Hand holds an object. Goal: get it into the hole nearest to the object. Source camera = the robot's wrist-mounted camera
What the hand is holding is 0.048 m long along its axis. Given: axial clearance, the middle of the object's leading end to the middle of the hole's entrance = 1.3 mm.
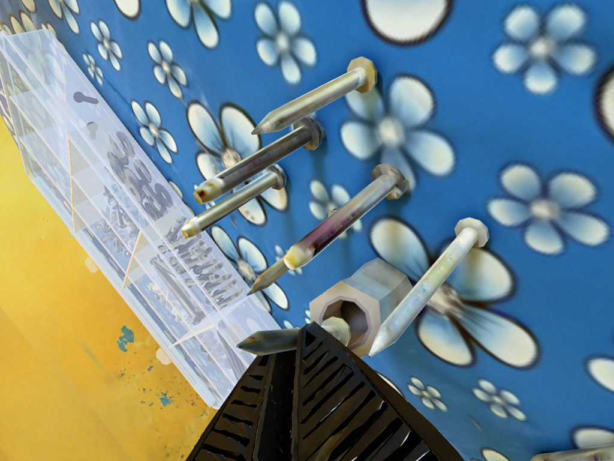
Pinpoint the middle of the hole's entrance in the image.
[344, 323]
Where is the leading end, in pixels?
[337, 333]
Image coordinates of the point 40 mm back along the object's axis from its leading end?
[262, 342]
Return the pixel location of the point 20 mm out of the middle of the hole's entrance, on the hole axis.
[322, 339]
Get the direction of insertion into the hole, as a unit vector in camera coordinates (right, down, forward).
[0.36, 0.02, 0.93]
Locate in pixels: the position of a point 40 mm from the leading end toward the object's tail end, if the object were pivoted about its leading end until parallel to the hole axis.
[277, 378]
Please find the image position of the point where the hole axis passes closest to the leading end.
[343, 323]
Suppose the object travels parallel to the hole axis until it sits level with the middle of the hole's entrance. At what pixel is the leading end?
[339, 332]
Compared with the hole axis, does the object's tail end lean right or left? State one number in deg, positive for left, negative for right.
5
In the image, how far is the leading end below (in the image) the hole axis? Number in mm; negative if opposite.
3
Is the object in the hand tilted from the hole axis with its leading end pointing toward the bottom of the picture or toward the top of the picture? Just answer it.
Down
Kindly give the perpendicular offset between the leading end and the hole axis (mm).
3 mm
